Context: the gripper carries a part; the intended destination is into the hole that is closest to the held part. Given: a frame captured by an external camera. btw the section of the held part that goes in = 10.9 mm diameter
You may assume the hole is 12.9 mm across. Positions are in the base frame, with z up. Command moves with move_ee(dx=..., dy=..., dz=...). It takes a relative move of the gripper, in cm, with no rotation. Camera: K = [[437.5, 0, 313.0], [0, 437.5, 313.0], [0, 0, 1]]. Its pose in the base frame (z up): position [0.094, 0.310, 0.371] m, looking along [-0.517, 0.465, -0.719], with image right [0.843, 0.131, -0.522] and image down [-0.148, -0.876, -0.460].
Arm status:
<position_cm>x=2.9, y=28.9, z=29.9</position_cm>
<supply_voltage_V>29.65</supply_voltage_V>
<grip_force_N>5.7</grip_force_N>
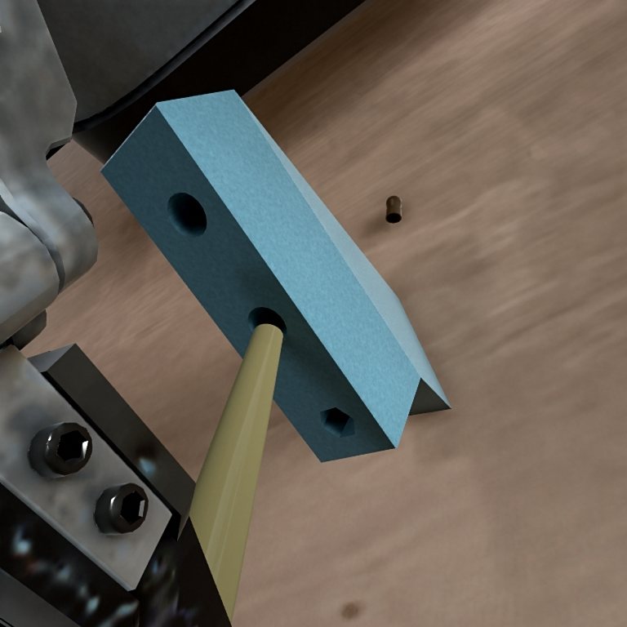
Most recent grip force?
5.7 N
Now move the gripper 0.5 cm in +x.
move_ee(dx=0.5, dy=0.0, dz=0.0)
